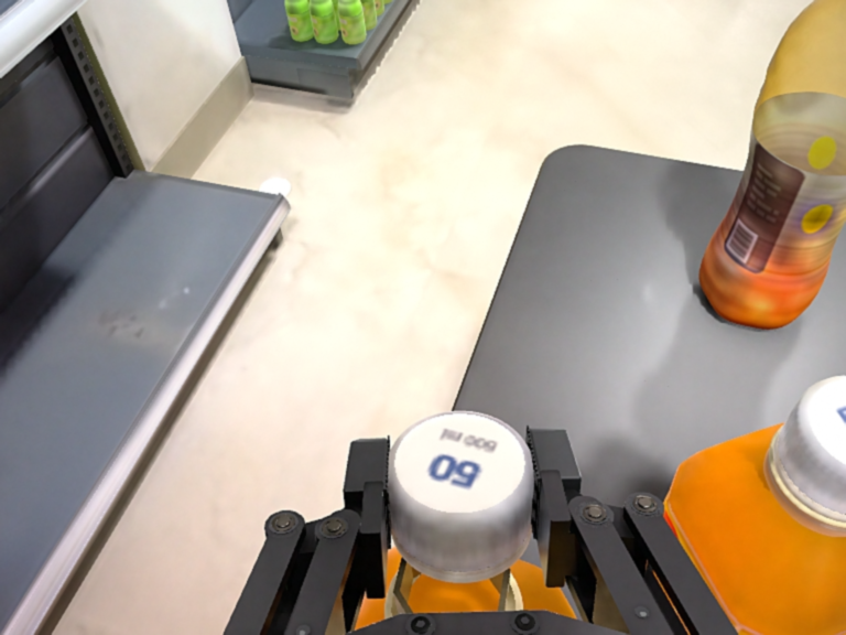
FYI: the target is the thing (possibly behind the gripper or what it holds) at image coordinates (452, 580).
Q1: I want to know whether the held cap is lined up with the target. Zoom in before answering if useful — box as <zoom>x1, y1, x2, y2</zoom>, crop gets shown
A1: <zoom>300, 295, 640, 635</zoom>
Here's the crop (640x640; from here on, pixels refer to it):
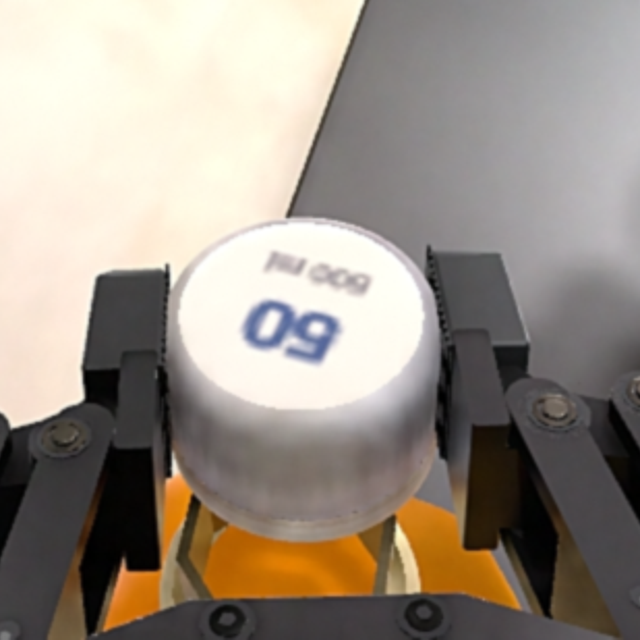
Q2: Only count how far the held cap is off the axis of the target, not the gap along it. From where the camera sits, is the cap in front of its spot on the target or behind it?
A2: behind
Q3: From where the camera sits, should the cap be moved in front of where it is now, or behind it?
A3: in front
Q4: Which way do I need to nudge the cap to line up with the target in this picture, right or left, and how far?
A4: Left, 2.5 mm
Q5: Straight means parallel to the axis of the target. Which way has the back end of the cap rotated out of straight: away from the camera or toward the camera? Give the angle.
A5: Away from the camera, 13°
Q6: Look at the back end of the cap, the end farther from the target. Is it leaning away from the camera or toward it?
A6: Away
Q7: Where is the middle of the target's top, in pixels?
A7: [286, 537]
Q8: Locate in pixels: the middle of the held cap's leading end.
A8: [303, 425]
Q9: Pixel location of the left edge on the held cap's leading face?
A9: [170, 428]
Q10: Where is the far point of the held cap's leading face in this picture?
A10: [298, 322]
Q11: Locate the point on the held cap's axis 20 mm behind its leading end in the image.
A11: [300, 314]
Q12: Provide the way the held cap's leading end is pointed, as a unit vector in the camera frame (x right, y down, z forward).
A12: [0.04, 0.79, 0.61]
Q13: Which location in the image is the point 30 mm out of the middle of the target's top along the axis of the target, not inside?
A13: [281, 431]
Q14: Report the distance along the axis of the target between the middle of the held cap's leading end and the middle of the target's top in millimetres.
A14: 4.1 mm
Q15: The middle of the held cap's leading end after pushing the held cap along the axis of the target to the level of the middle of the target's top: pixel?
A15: [303, 439]
